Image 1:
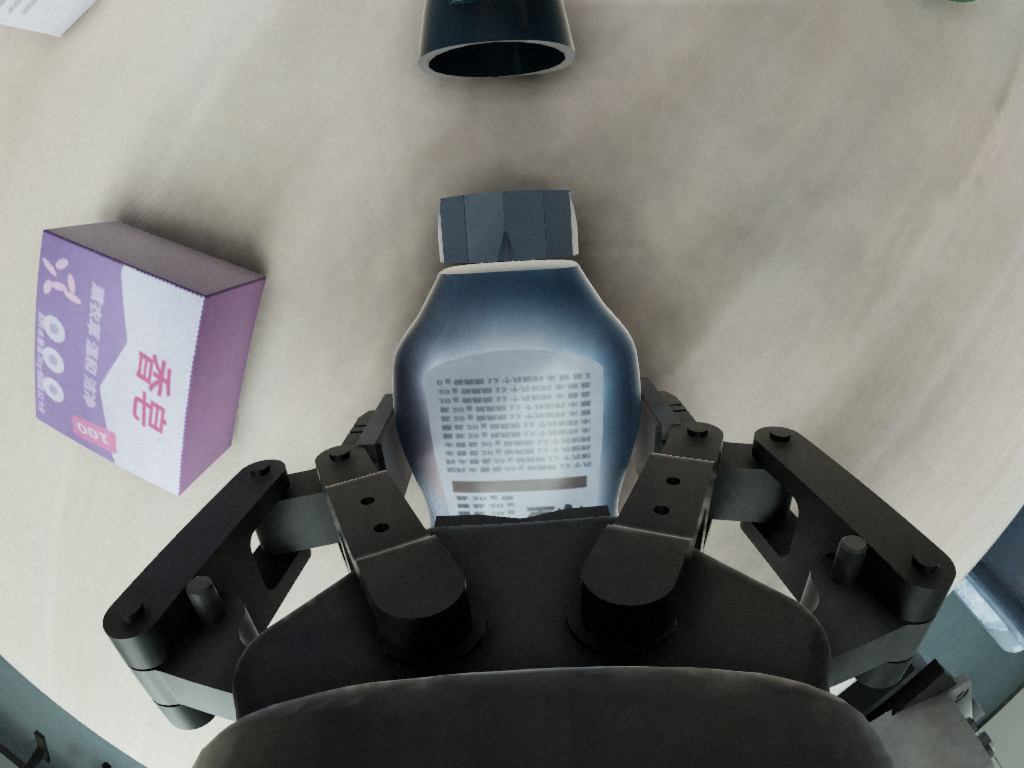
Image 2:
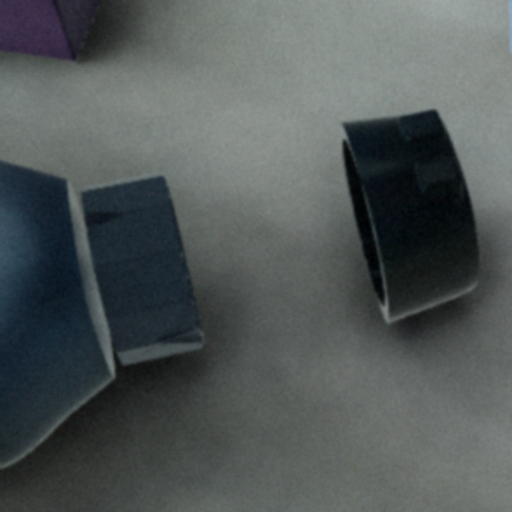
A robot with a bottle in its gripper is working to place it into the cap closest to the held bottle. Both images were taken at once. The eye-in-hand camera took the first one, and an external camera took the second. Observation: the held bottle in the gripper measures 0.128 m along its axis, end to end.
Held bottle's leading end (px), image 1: [505, 194]
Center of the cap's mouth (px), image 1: [496, 61]
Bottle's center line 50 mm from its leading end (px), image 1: [516, 384]
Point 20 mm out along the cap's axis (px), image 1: [501, 134]
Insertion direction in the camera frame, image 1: [-0.06, -0.93, -0.35]
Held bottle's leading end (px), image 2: [185, 259]
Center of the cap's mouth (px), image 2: [363, 223]
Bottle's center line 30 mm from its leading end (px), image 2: [29, 290]
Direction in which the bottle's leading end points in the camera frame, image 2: [0.96, -0.21, 0.18]
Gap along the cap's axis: 35.8 mm
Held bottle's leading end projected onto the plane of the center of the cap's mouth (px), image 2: [363, 217]
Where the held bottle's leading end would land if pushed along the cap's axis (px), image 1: [497, 59]
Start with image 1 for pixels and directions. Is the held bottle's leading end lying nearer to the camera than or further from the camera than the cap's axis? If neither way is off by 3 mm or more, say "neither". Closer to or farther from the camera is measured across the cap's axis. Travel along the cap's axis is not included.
neither
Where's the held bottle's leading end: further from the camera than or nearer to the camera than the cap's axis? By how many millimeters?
Nearer, 2.0 mm
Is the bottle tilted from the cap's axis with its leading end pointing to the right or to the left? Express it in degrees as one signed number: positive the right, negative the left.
0.0
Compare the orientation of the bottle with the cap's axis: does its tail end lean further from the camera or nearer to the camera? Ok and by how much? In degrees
Nearer, 3.2 deg
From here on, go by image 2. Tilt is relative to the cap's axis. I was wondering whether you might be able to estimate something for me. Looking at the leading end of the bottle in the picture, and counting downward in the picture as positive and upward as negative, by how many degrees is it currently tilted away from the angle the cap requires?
+1.8°
